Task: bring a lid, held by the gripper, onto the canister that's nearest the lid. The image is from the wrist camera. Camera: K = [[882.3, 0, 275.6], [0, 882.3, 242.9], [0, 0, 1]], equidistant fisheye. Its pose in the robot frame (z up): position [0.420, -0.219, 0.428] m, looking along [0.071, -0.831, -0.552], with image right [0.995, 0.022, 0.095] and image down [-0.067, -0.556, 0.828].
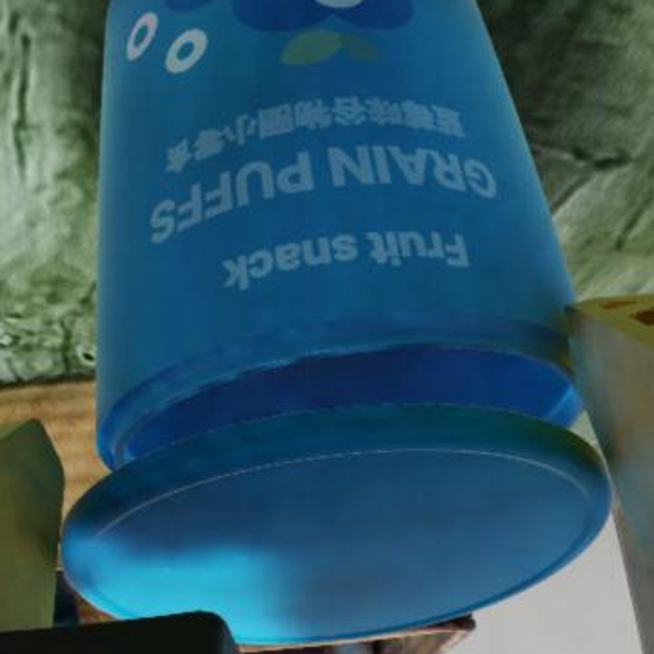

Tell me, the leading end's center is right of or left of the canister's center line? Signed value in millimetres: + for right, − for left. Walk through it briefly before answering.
Leading end at (338, 543), canister at (353, 452)
Gap along the axis ≈ 16.8 mm
Pushed straight on, it lands at (327, 459)
Its miss has a component of 26.2 px left
Scale that way ≈ 5.27 px/mm
Offset = 26.2 / 5.27 = 5.0 mm
Answer: -5.0
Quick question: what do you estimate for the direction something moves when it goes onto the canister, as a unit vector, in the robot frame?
[0.00, 0.00, -1.00]
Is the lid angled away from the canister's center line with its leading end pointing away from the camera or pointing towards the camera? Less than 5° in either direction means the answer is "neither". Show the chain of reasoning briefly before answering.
If it were straight, the lid would be seen about 76° from end-on
It's seen about 68° from end-on
Its tail end leans 76 - 68 = 8° towards the camera, so its leading end points away from the camera
Answer: away
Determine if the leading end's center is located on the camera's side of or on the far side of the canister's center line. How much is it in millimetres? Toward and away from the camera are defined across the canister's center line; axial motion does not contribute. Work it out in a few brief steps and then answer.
Leading end at (338, 543), canister at (353, 452)
Gap along the axis ≈ 16.8 mm
Pushed straight on, it lands at (327, 459)
Its miss has a component of 3.0 px away from the camera
Scale that way ≈ 1.72 px/mm
Offset = 3.0 / 1.72 = 1.7 mm
Answer: far side, 1.7 mm
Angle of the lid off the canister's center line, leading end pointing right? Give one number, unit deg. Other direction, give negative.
0
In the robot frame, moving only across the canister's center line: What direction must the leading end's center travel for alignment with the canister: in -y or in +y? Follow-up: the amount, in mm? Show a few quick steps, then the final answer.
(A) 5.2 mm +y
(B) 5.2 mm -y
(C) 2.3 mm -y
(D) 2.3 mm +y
Move right ≈ 5.0 mm, along [0.99, 0.13, 0.00]
Move away from the camera ≈ -1.7 mm, along [0.13, -0.99, 0.00]
y: 5.0 × 0.13 + -1.7 × -0.99 = 2.3 mm
Answer: D
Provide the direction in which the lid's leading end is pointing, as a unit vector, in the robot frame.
[0.02, -0.14, -0.99]
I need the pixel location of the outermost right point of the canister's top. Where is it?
(582, 415)
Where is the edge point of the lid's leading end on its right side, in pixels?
(602, 499)
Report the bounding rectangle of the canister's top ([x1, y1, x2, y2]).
[113, 343, 585, 519]
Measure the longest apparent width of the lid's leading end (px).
550 px
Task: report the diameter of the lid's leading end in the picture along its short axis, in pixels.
213 px
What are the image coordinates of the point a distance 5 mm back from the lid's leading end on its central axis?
(341, 568)
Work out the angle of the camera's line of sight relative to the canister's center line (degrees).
71°
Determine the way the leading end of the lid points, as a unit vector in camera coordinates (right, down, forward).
[-0.07, -0.75, 0.66]
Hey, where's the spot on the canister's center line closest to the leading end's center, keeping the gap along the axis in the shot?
(365, 537)
